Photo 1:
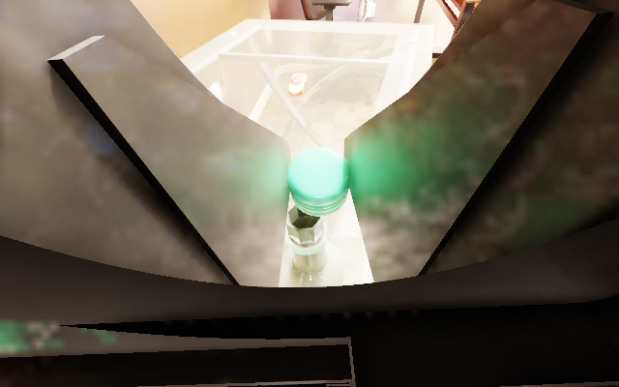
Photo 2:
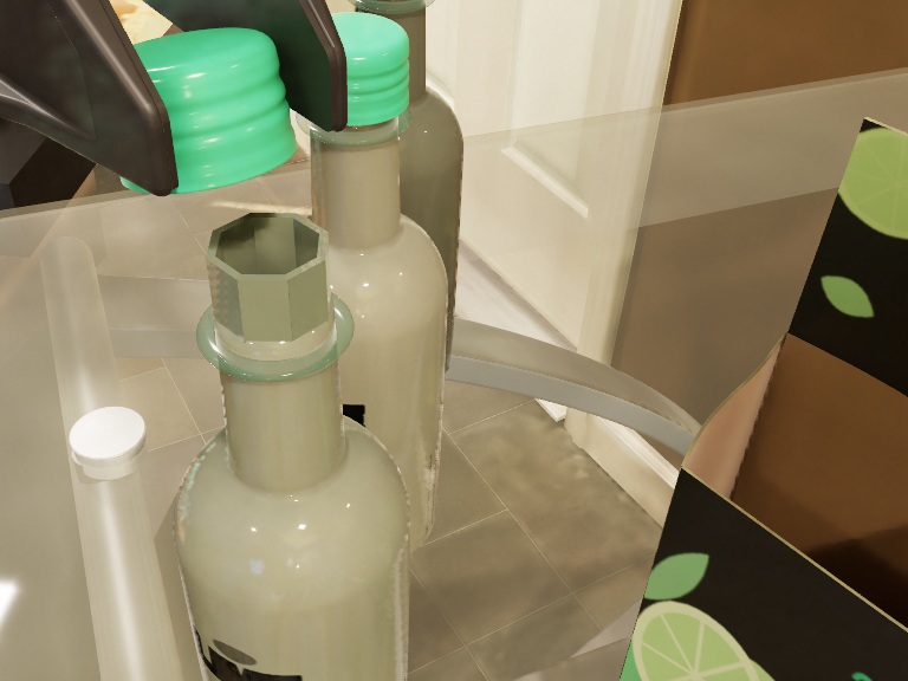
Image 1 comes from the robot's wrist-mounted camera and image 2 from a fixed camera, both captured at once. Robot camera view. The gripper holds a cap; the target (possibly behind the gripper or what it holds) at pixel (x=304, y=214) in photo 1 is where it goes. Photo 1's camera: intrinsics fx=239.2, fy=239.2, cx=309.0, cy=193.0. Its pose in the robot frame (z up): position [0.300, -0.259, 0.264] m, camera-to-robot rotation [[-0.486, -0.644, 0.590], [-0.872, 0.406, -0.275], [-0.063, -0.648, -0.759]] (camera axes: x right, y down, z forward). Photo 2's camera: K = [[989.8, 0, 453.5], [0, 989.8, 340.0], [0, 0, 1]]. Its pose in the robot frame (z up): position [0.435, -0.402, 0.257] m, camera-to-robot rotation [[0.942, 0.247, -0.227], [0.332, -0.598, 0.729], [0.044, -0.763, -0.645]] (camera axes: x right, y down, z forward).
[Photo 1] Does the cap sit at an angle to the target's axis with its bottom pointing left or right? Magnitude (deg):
1° right
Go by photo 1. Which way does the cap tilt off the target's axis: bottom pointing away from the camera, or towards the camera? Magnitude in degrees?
14° away
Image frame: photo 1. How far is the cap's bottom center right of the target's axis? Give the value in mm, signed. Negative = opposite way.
8.4
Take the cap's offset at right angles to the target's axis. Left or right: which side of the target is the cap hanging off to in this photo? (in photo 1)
right
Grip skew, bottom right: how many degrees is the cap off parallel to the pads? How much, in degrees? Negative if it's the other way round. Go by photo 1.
0
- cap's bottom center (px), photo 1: (319, 190)
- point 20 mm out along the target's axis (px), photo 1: (300, 189)
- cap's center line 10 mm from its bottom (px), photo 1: (318, 179)
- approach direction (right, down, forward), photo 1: [0.06, 0.65, 0.76]
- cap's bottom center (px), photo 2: (210, 162)
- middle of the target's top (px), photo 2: (268, 244)
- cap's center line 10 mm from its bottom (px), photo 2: (193, 94)
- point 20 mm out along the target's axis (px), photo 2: (257, 134)
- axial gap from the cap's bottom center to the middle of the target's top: 18.4 mm
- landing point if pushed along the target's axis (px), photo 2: (224, 264)
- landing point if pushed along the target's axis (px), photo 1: (320, 213)
